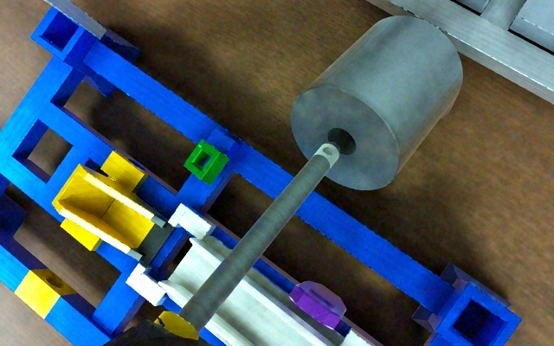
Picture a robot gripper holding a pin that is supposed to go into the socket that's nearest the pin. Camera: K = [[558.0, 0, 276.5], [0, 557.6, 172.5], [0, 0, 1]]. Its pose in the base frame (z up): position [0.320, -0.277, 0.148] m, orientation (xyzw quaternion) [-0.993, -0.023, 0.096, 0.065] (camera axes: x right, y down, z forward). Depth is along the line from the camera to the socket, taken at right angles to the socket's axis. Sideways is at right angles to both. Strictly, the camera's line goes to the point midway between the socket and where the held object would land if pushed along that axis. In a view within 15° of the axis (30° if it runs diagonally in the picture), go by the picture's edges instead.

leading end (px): (333, 147)
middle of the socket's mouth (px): (341, 141)
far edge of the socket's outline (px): (334, 149)
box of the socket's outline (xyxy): [327, 127, 356, 155]
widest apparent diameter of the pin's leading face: 17 px
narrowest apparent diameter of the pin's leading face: 13 px
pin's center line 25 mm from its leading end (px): (299, 188)
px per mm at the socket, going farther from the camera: 1.9
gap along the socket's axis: 4.1 mm
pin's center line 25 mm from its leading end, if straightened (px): (292, 192)
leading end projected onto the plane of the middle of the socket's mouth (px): (340, 140)
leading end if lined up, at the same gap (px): (335, 148)
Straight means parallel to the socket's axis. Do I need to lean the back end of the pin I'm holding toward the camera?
No.
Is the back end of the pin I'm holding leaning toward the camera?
Yes.
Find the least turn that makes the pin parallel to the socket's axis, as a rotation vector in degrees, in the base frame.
[6, -7, -3]
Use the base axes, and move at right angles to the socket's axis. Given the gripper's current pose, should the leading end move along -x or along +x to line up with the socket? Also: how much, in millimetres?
0.5 mm +x
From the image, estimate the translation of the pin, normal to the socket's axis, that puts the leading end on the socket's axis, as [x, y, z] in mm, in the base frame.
[0.5, -0.4, -0.1]
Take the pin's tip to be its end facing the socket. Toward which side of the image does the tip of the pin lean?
Left
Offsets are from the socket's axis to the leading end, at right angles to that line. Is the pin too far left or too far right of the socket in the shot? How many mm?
Left, 0.6 mm
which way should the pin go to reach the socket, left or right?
right
